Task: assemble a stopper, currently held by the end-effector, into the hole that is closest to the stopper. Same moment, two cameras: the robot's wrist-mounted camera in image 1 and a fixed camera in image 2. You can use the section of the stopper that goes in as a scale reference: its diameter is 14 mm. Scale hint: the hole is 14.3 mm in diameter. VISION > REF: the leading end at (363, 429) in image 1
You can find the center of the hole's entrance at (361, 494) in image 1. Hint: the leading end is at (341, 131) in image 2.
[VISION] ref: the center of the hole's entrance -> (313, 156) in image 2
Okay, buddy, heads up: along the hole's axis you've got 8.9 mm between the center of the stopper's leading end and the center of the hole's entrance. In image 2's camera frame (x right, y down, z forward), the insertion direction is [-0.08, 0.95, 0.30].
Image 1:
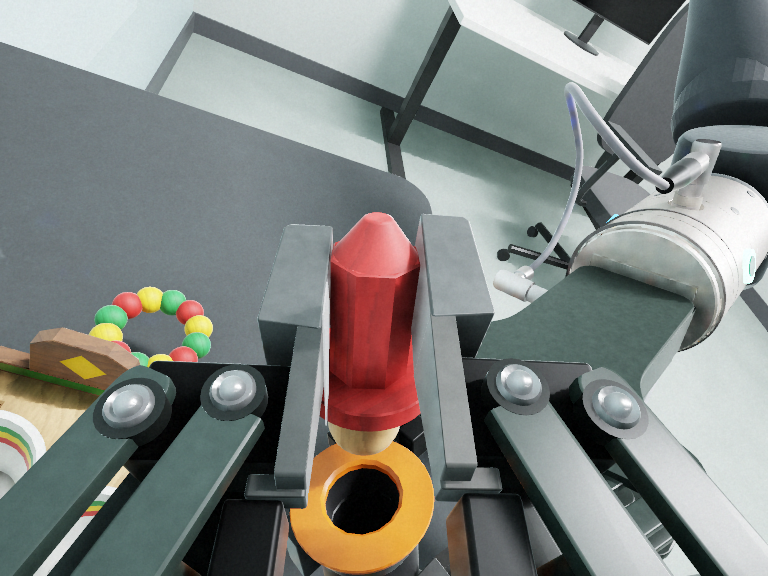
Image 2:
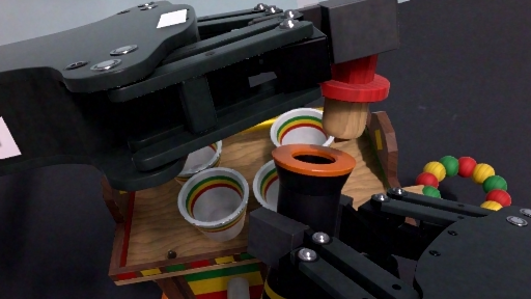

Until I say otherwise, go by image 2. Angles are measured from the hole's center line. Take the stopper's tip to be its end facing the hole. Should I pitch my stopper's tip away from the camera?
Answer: No.
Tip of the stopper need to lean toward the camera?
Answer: Yes
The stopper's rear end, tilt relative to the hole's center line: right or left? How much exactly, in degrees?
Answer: 1° right
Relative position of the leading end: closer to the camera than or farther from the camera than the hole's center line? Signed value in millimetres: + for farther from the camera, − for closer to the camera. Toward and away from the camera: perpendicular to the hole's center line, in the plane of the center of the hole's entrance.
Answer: 1.7
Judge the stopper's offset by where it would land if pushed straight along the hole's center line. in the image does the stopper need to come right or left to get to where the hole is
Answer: left
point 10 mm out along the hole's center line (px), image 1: (357, 461)
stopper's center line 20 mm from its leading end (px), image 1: (368, 352)
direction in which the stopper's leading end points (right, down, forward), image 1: [-0.07, 0.84, 0.54]
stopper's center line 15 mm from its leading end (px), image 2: (348, 87)
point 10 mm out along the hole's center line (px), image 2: (317, 126)
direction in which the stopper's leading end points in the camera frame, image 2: [-0.07, 0.90, 0.43]
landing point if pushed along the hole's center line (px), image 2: (338, 157)
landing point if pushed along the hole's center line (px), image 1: (367, 458)
